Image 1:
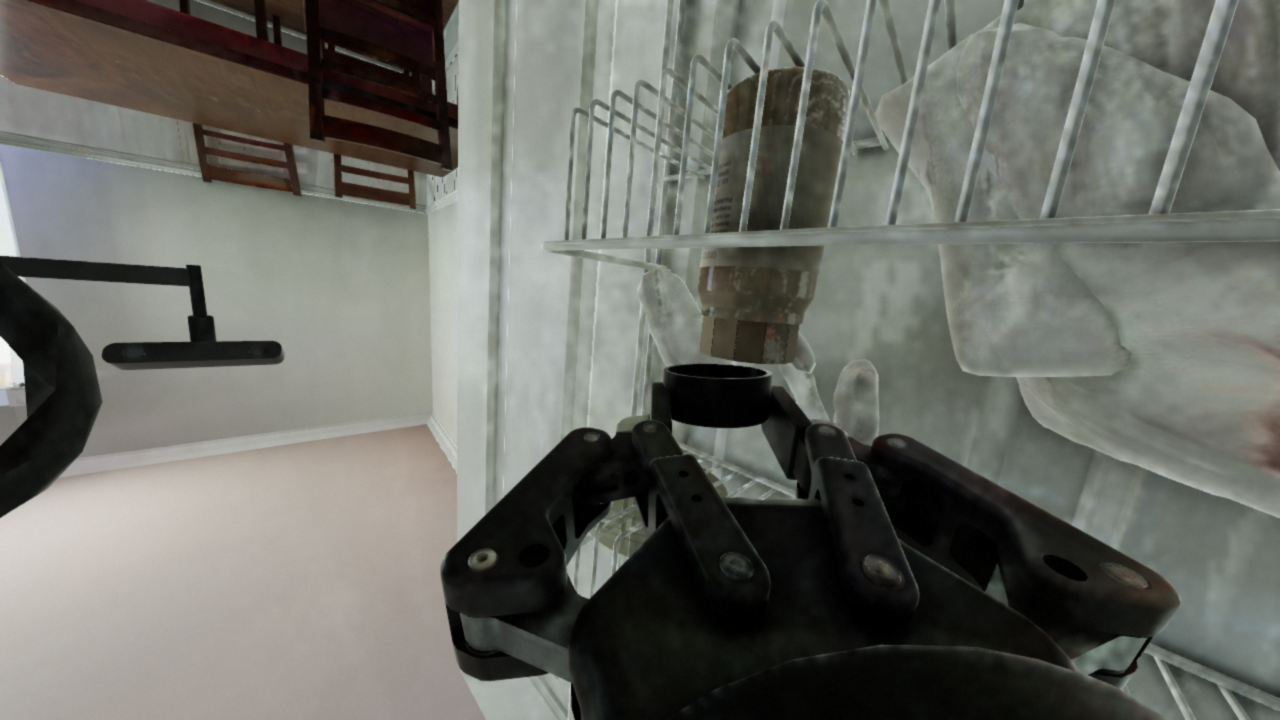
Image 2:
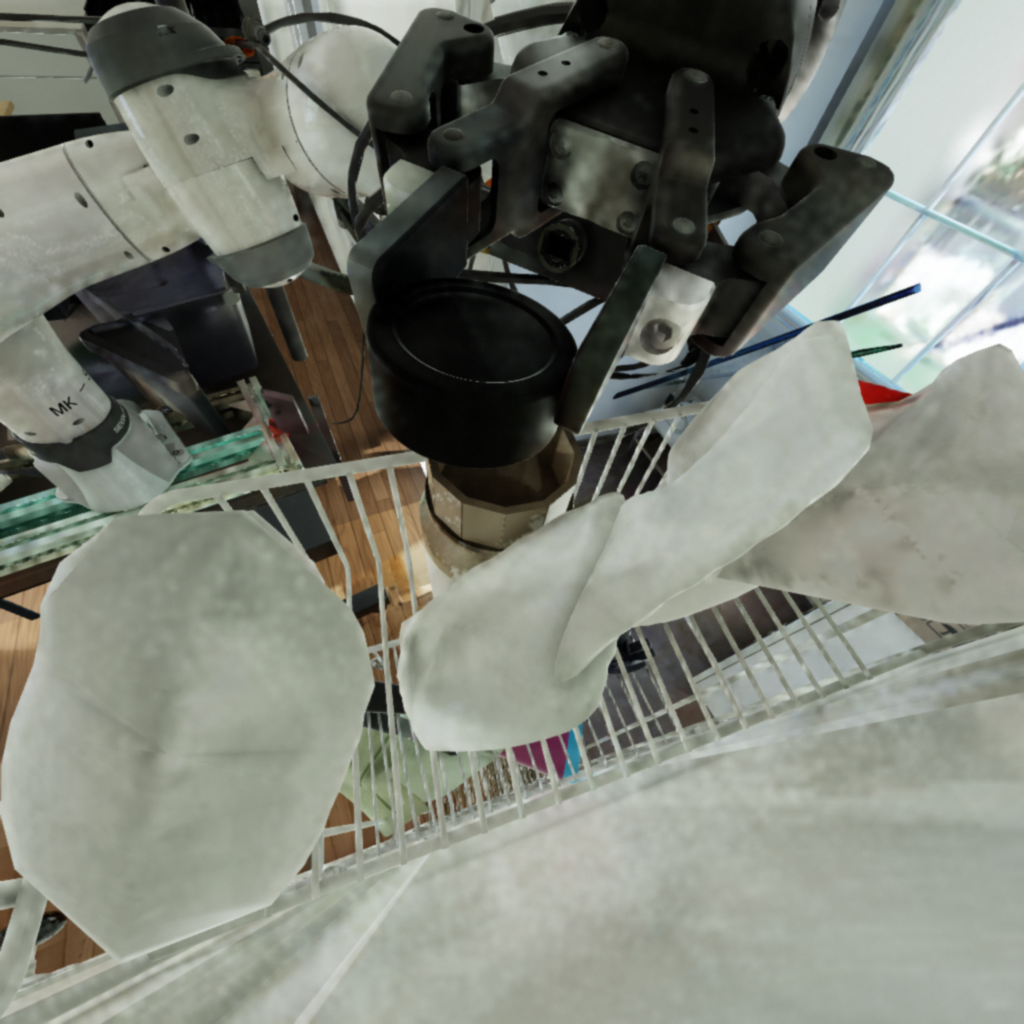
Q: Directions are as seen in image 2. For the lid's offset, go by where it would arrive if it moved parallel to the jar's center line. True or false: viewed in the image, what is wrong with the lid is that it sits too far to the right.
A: False
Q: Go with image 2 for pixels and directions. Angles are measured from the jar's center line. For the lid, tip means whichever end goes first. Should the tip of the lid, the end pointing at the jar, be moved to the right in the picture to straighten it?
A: Yes
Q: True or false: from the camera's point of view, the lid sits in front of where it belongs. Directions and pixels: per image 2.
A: False
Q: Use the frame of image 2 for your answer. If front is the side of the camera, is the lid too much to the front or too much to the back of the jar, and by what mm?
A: Too much to the back, 8.5 mm.
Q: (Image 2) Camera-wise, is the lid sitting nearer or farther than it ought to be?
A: farther
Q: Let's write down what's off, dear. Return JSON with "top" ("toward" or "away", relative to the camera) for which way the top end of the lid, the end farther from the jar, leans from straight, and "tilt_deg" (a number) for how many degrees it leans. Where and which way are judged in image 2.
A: {"top": "away", "tilt_deg": 2}
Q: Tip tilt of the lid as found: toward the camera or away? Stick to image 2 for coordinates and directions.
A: As found, the tip is tilted 2° toward the camera.
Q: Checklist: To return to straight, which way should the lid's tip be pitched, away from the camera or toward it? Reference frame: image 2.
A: The tip should be pitched 2° away from the camera.
